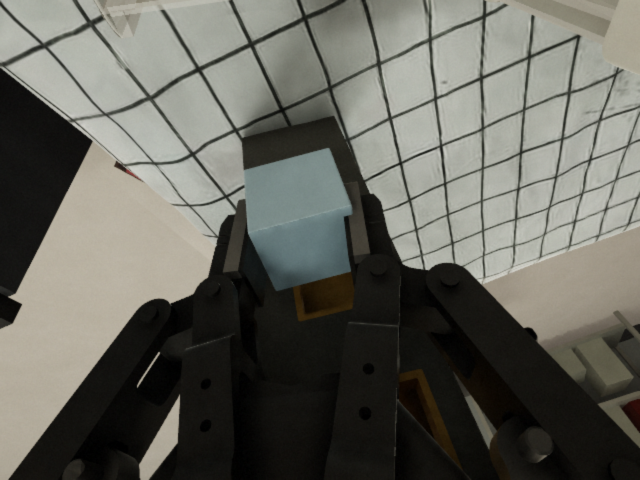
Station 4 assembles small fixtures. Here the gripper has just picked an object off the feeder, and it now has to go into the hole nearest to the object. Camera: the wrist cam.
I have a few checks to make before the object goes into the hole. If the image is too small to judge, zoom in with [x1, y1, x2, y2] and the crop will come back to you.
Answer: [160, 110, 420, 370]
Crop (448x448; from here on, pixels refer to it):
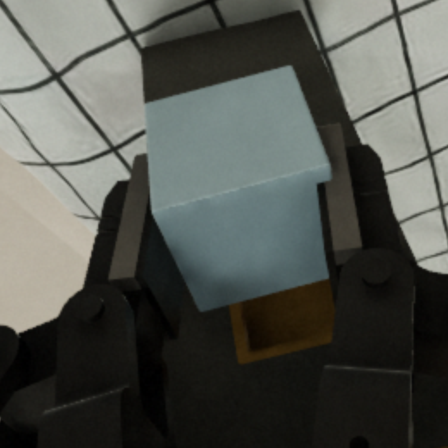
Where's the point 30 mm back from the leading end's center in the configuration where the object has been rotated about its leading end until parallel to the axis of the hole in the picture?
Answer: [238, 146]
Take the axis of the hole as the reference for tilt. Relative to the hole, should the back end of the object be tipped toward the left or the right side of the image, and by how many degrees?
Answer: Toward the right side, 2 degrees
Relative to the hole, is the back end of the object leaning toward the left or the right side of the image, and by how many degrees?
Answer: Toward the left side, 2 degrees
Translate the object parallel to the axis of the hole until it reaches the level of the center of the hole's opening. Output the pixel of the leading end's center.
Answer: [273, 292]
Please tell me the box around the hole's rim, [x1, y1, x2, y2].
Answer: [228, 216, 388, 352]
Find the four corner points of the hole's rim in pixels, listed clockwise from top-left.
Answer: [228, 245], [349, 216], [388, 318], [247, 352]
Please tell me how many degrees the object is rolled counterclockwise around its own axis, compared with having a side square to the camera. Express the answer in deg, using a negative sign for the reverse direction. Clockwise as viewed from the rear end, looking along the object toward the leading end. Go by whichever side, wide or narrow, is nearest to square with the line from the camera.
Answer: -3
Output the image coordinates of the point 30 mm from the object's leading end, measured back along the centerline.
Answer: [233, 148]
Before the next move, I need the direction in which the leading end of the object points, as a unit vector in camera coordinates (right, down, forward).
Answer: [0.17, 0.65, 0.74]
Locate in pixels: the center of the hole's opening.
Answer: [302, 279]
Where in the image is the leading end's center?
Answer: [260, 237]
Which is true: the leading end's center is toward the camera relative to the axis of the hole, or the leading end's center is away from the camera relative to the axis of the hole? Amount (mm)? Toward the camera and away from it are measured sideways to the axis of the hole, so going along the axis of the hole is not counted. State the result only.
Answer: toward, 2.6 mm
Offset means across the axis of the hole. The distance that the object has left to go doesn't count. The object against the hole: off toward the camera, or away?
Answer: toward the camera
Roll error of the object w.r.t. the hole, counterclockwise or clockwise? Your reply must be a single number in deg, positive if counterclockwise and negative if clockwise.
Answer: 0
